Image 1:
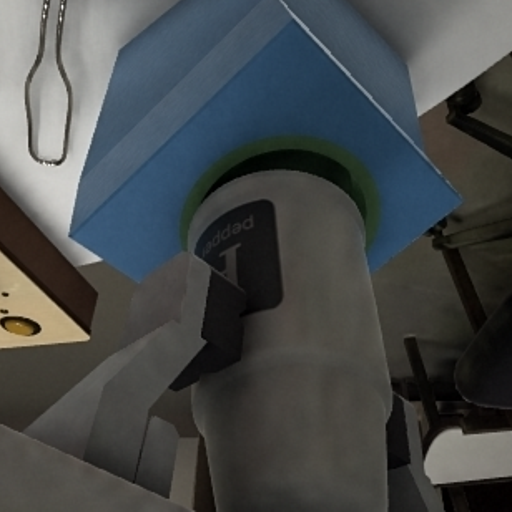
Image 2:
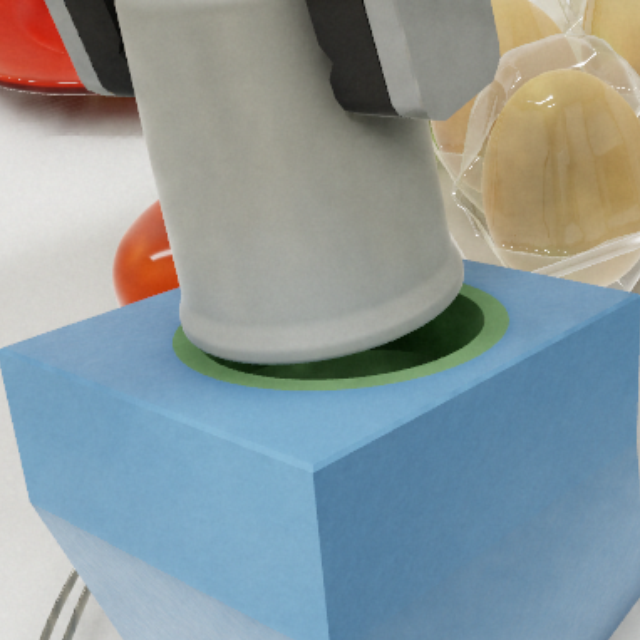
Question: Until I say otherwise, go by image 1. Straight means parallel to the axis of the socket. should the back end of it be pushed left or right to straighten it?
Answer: right
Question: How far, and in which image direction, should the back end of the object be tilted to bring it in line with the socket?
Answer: 7.8° to the right
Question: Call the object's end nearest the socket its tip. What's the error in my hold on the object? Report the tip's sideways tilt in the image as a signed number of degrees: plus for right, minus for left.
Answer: 7.8°
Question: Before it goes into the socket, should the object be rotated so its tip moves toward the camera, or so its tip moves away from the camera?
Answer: It should be rotated so its tip moves away from the camera.
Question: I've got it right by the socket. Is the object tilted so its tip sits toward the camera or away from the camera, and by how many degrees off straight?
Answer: Tip toward the camera, 3.8°
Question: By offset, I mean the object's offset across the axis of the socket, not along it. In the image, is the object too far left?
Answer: Yes
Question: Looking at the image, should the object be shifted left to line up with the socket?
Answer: No
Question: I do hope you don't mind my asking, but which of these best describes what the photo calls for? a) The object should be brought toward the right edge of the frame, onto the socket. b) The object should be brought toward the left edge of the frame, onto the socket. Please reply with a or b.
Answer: a
